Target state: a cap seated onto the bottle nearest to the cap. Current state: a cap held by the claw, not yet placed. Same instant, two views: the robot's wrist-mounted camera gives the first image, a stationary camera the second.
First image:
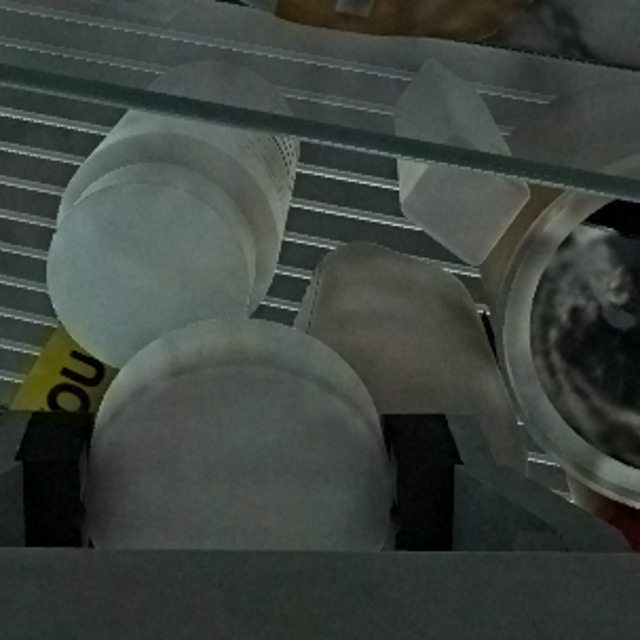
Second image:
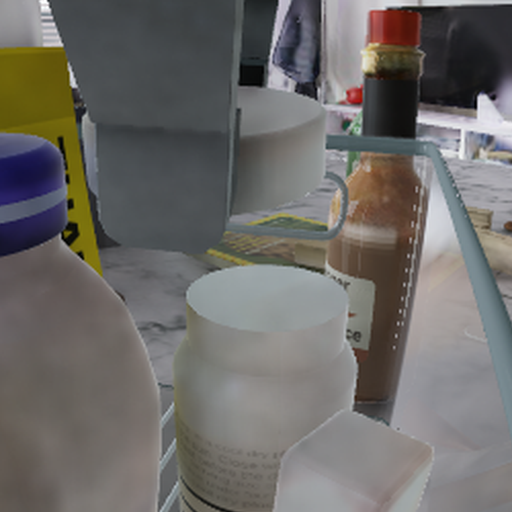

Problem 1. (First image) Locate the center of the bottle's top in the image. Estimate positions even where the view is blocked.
(146, 280)

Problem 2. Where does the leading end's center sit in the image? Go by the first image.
(237, 450)

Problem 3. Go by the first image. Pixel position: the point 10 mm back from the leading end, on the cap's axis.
(237, 489)

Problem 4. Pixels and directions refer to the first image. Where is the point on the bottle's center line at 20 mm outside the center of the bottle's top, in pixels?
(122, 328)

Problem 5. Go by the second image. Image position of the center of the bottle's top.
(267, 293)

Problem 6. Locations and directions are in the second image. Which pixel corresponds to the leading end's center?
(206, 170)

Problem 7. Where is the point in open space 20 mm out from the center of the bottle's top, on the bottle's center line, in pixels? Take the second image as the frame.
(270, 217)

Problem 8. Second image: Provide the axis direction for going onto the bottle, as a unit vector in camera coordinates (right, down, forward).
[-0.01, 0.98, 0.20]

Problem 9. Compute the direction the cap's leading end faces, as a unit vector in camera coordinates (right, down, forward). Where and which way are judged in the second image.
[0.02, 0.94, 0.33]

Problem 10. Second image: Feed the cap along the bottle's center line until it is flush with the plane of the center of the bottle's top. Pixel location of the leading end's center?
(206, 331)

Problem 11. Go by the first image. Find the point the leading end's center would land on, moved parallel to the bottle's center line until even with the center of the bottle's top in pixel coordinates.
(259, 343)

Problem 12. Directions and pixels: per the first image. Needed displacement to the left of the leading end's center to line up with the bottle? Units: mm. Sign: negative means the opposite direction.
+25.0

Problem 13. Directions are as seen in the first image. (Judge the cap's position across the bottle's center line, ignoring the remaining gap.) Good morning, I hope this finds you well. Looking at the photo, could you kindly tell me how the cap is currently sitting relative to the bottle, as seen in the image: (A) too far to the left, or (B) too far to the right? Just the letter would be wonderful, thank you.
B

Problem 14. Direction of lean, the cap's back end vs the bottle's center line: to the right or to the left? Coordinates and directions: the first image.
Right

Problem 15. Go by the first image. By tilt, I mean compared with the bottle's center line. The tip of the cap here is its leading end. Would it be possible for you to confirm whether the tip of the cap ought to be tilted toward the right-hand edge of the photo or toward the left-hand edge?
It ought to be tilted toward the right-hand edge.

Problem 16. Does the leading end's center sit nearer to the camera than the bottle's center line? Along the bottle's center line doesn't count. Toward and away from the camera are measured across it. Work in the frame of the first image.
No
